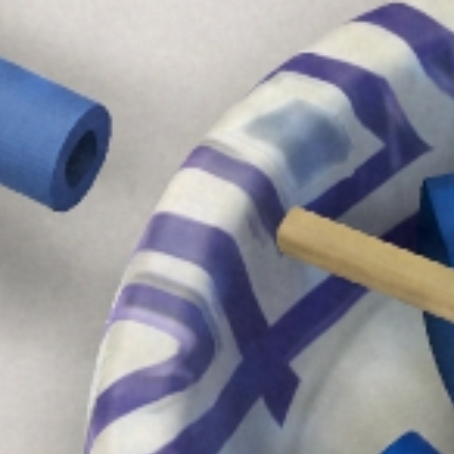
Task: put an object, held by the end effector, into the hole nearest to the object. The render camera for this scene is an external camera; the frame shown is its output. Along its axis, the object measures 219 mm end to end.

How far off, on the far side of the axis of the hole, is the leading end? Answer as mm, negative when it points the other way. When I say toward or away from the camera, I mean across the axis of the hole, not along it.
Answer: -6.8

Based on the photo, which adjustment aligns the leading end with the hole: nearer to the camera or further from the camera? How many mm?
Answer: Further, 6.8 mm

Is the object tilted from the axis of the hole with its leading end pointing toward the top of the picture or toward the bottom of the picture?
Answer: Down

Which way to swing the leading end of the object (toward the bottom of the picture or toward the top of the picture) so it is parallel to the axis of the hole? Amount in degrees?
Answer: Up, 3°

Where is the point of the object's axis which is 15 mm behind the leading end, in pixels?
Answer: [394, 272]

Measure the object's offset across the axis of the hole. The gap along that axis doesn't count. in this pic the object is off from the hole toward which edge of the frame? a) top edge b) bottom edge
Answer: a

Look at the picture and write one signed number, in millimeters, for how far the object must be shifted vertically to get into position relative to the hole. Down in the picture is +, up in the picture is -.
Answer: +3.1 mm

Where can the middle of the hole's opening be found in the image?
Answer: [81, 159]

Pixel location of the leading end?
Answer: [286, 228]

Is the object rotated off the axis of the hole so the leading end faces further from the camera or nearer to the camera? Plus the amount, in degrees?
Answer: Further, 6°
